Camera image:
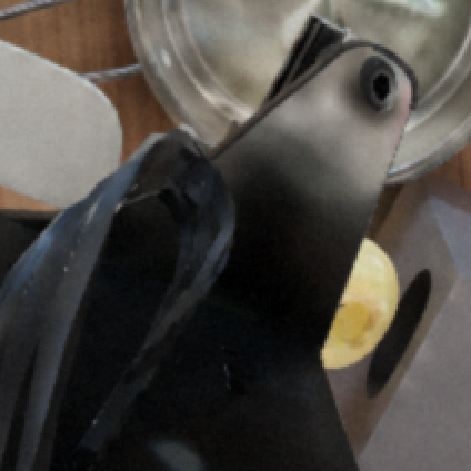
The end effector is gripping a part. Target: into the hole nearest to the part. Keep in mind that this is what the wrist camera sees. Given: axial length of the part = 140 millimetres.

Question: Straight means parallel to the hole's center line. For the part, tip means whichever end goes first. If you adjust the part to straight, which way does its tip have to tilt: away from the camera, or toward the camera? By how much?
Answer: Toward the camera, 7 degrees
